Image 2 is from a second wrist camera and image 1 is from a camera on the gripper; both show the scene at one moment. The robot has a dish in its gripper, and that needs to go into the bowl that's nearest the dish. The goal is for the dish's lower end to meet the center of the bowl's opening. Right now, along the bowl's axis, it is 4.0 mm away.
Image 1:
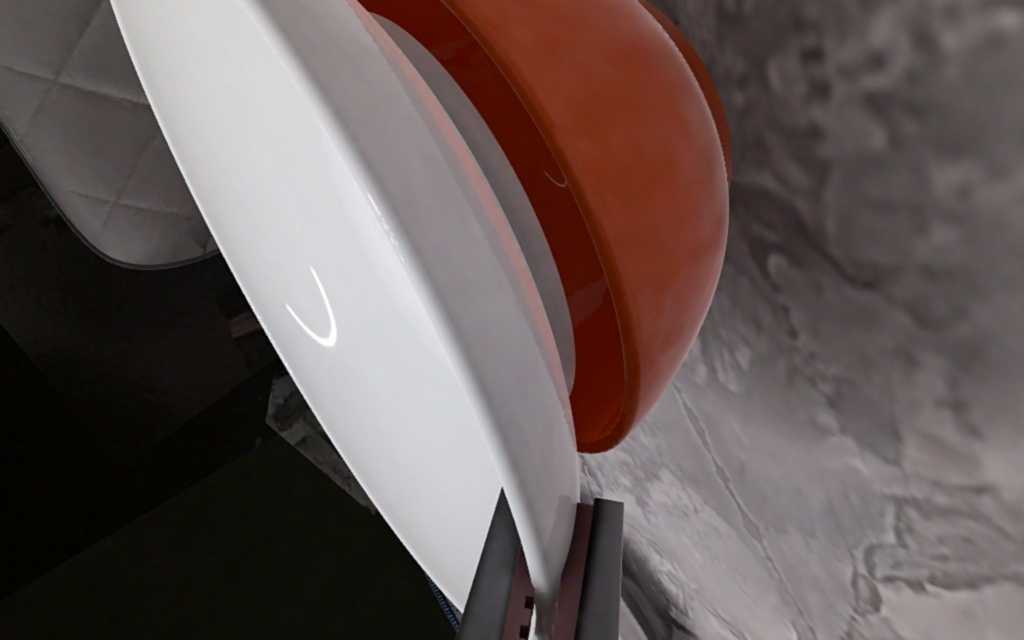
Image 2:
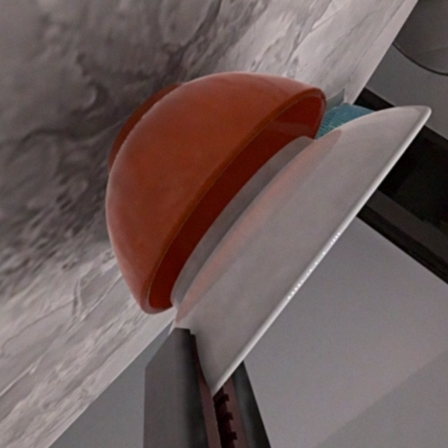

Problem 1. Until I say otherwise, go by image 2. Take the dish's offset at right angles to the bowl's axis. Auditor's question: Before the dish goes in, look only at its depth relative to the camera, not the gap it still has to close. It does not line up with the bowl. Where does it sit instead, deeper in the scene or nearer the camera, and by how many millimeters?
Nearer the camera, 0.9 mm
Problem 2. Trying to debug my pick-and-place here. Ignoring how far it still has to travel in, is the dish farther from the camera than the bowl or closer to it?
Closer
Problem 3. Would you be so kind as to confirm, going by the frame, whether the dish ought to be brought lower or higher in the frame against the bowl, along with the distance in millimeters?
Higher, 4.9 mm
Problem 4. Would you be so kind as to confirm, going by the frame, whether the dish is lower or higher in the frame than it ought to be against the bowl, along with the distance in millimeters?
Lower, 4.9 mm
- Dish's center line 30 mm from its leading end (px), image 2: [301, 267]
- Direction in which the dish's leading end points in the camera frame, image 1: [0.81, -0.48, 0.34]
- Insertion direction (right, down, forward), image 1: [0.80, -0.49, 0.34]
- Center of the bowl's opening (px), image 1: [449, 220]
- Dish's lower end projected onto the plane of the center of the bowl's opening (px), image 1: [457, 217]
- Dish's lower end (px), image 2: [244, 220]
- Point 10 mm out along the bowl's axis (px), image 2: [263, 221]
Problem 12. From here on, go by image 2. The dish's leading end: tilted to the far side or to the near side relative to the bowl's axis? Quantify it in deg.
Near side, 1°
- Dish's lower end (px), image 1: [441, 226]
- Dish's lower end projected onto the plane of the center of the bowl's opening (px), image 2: [237, 215]
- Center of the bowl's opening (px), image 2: [245, 206]
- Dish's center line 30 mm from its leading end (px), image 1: [308, 296]
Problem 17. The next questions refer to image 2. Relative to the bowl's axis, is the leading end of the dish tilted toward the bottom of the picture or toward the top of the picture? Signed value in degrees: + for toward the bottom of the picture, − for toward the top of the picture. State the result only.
0
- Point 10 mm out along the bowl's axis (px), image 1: [409, 242]
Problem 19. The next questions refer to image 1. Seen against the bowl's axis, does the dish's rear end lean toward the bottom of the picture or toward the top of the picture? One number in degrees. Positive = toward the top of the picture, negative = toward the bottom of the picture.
1
